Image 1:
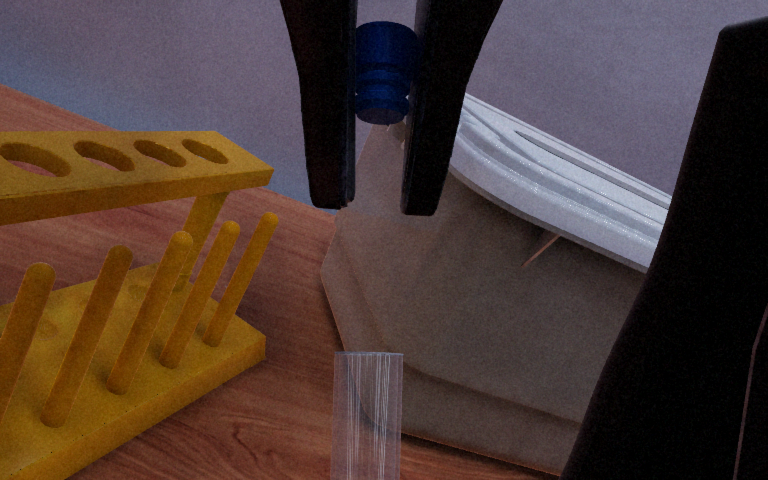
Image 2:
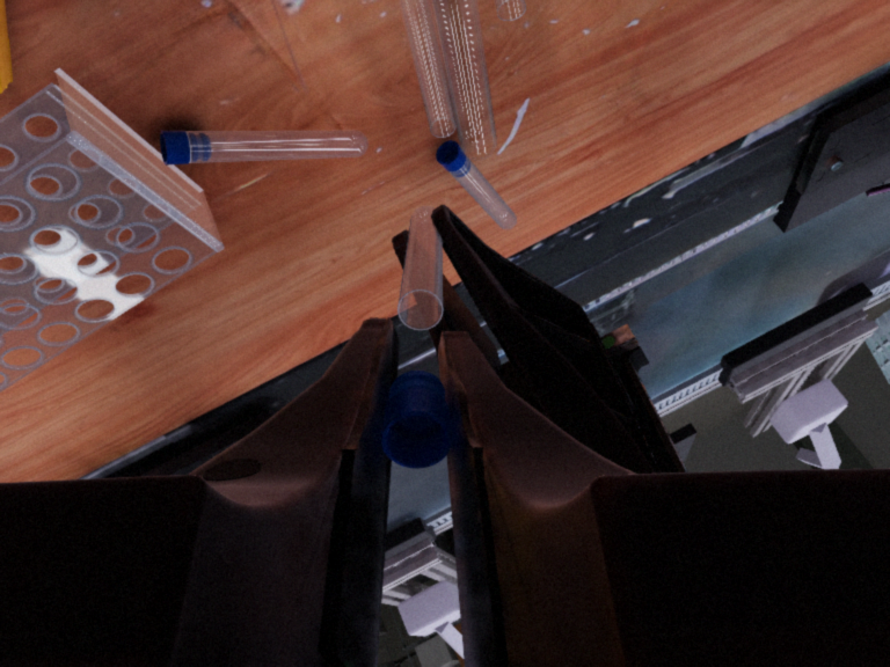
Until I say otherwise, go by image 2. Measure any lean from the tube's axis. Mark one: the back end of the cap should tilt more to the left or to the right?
left
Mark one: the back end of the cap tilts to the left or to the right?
right
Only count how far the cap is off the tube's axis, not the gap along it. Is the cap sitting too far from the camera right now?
No
